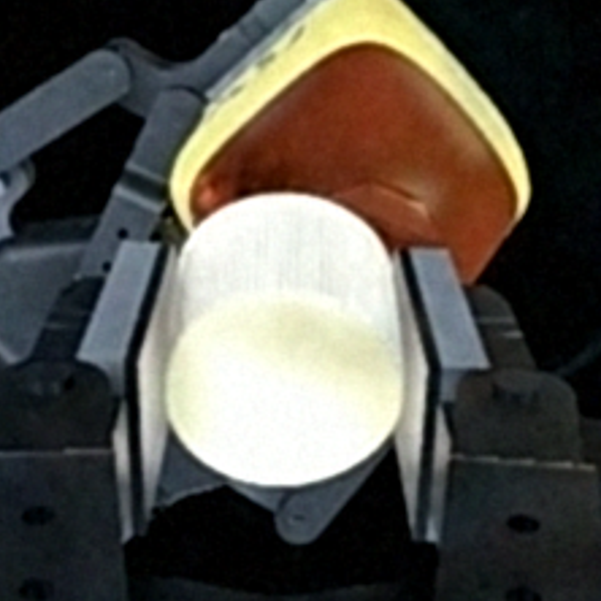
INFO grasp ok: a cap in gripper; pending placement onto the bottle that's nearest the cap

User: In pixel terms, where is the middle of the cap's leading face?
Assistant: [286, 289]

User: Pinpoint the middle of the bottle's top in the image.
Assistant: [372, 300]

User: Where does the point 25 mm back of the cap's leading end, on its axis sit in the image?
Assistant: [284, 396]

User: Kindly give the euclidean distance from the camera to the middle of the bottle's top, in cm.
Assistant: 17.0 cm

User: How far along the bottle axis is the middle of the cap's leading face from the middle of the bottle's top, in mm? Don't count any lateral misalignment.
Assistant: 4.5 mm

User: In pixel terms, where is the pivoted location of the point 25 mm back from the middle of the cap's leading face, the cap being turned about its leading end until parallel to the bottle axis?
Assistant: [281, 355]

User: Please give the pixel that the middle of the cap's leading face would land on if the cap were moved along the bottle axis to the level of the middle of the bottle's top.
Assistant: [287, 279]

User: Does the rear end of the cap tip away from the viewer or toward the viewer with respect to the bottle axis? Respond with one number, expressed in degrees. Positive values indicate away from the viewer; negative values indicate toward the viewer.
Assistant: +13.0

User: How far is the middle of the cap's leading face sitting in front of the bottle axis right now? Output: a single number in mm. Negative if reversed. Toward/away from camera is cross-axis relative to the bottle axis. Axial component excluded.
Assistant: +3.5

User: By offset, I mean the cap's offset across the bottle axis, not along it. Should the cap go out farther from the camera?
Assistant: Yes

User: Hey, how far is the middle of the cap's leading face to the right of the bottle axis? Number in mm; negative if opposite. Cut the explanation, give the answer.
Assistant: -12.1
